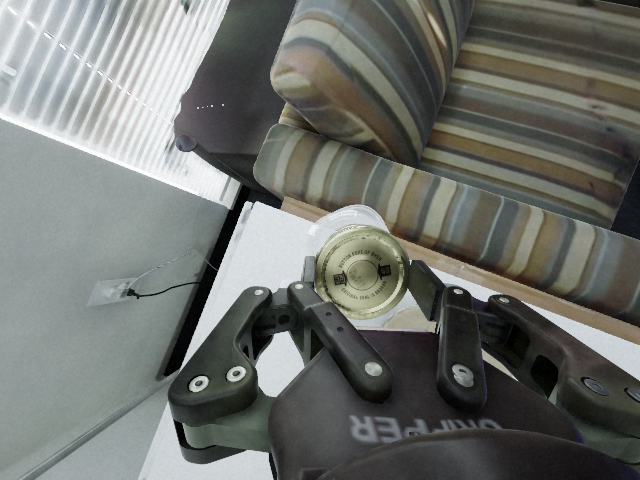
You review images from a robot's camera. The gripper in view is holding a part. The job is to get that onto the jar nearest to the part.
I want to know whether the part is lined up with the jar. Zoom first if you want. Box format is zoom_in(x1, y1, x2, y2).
zoom_in(230, 170, 450, 390)
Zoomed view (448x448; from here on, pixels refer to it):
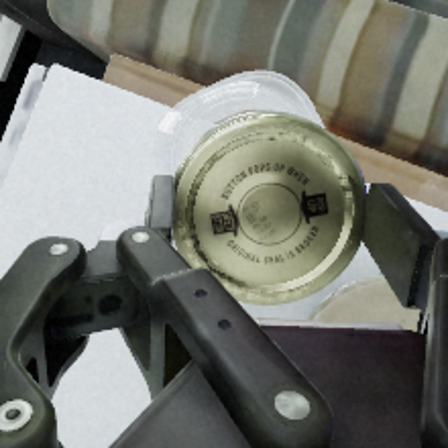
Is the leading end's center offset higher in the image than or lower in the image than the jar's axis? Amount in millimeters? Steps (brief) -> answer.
Leading end at (264, 205), jar at (240, 158)
Gap along the axis ≈ 15.5 mm
Pushed straight on, it lands at (264, 203)
Its miss has a component of 44.7 px down in the image
Scale that way ≈ 2.61 px/mm
Offset = 44.7 / 2.61 = 17.1 mm
So: Lower, 17.1 mm
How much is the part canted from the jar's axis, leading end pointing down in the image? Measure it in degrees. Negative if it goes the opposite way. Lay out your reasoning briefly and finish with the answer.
Leading end at (264, 205)
10 mm back along its center line: (269, 214)
If it were straight, that would be at (264, 207)
The difference has a component of 7.5 px down in the image
At about 3.05 px/mm, that's 7.5 / 3.05 = 2.5 mm
Its back end leans asin(2.5 / 10) = 14° that way, so its leading end points up in the image
So: -14
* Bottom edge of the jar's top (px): (240, 233)
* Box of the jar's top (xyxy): [167, 84, 316, 233]
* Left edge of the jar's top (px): (166, 158)
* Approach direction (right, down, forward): [0.16, 0.07, 0.99]
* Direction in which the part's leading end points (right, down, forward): [-0.01, -0.18, 0.98]
